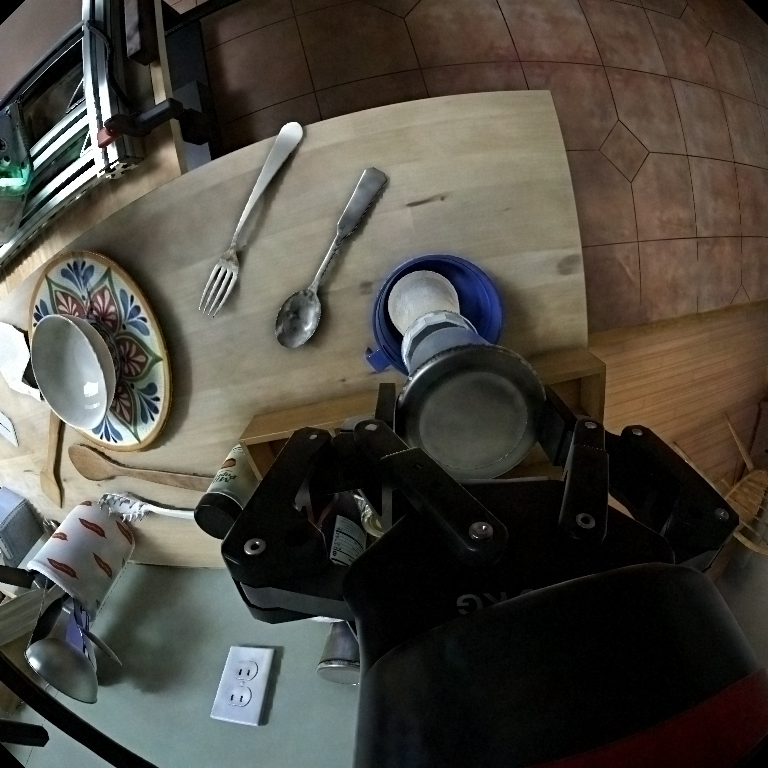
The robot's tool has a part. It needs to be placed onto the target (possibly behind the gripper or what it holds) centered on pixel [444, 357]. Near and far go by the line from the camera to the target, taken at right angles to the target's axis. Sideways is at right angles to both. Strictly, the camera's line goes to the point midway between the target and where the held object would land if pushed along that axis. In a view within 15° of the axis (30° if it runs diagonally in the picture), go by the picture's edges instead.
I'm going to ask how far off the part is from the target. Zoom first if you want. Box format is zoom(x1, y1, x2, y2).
zoom(350, 280, 540, 470)
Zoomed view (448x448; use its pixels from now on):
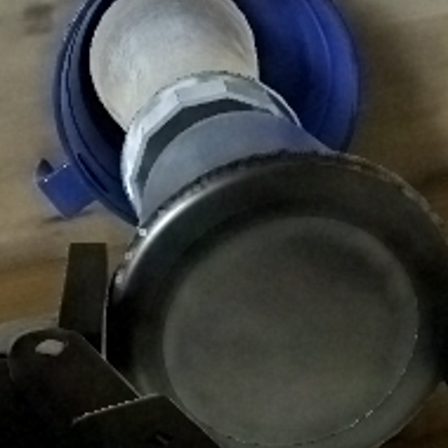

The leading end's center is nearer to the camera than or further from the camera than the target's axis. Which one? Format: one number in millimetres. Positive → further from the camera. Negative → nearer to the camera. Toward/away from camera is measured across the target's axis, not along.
7
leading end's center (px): [242, 209]
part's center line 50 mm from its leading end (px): [280, 304]

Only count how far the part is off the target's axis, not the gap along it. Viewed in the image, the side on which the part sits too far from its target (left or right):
Right

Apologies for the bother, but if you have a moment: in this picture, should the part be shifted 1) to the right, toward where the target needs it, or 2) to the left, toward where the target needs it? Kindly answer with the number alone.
2
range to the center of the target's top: 20.3 cm
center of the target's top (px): [221, 182]
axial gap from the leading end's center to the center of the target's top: 3 mm
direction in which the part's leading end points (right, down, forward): [0.03, -0.39, 0.92]

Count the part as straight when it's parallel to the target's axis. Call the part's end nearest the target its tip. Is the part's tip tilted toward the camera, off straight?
No.

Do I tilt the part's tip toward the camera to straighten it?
Yes.
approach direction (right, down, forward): [0.02, -0.41, 0.91]
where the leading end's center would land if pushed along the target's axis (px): [240, 204]
